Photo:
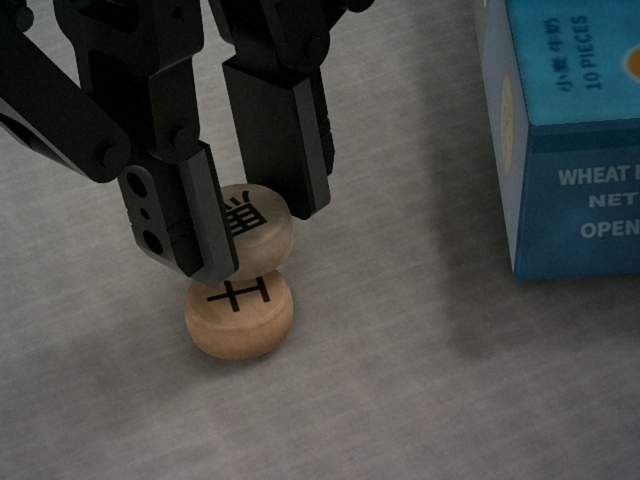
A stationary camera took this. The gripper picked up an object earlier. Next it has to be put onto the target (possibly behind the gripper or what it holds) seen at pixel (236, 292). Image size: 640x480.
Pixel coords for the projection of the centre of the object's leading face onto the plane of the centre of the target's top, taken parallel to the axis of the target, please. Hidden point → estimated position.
(244, 258)
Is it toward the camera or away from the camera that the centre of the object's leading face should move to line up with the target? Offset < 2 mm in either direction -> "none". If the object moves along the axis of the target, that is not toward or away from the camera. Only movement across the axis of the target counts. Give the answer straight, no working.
toward
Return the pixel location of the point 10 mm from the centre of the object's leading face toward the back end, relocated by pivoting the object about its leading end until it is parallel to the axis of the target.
(237, 216)
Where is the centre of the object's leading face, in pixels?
(242, 248)
